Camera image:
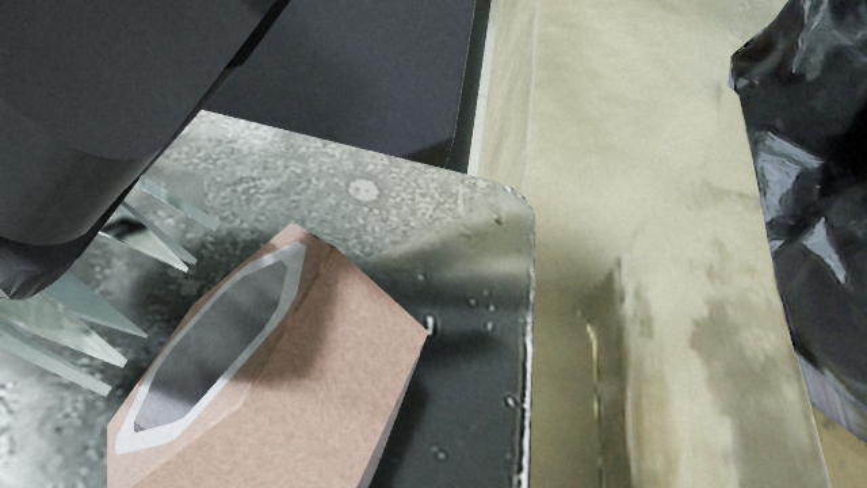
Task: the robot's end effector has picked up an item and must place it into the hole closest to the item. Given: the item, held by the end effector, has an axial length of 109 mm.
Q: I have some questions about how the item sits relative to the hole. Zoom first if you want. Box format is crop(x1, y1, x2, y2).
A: crop(20, 78, 430, 488)
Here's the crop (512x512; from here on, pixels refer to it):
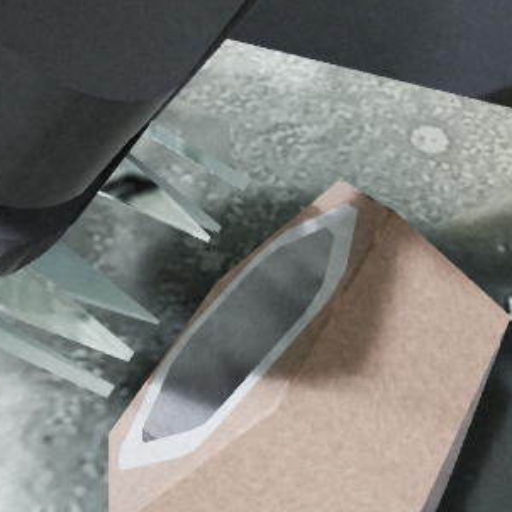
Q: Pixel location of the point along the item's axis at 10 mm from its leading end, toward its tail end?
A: [121, 256]
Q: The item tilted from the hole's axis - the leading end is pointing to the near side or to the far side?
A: Near side
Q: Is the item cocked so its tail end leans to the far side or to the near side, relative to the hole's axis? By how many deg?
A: Far side, 11.6°
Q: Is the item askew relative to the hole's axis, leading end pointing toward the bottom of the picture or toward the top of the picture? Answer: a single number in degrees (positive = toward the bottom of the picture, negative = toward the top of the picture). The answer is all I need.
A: -8.9
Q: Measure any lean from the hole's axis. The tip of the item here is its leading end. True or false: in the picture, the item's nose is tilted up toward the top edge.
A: True
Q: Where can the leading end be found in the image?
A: [183, 289]
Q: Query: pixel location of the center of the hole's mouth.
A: [238, 330]
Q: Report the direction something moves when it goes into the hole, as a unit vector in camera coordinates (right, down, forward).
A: [0.65, 0.64, 0.40]
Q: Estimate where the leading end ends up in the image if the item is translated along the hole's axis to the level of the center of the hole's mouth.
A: [244, 336]
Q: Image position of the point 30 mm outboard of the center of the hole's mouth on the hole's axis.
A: [80, 209]
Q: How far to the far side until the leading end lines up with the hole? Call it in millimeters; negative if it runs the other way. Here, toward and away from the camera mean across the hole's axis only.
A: 4.4
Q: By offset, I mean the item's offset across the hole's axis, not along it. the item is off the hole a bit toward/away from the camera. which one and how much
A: toward, 4.4 mm
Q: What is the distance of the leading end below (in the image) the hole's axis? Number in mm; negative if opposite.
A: 0.2
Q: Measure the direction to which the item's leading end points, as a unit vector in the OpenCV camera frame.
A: [0.82, 0.52, 0.25]
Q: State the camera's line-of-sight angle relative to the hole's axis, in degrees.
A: 74.0°
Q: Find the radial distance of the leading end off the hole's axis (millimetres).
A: 4.4 mm
